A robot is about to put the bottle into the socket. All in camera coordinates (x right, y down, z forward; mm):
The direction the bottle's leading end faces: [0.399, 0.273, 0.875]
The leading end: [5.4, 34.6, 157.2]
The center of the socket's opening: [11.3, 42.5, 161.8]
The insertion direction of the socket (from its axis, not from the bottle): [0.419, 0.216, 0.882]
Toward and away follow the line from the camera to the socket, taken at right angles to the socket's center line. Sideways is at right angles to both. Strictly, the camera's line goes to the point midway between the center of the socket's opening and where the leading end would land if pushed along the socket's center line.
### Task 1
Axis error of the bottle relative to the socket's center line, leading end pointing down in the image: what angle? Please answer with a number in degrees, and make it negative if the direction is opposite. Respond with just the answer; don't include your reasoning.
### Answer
3.3

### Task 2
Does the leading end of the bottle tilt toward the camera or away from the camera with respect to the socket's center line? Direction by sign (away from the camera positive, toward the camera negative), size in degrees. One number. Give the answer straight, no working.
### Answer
1.1

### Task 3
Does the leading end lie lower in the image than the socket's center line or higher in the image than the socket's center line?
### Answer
Higher

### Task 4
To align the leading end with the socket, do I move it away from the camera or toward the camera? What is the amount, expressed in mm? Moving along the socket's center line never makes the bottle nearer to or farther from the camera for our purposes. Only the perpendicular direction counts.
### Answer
Toward, 2.7 mm
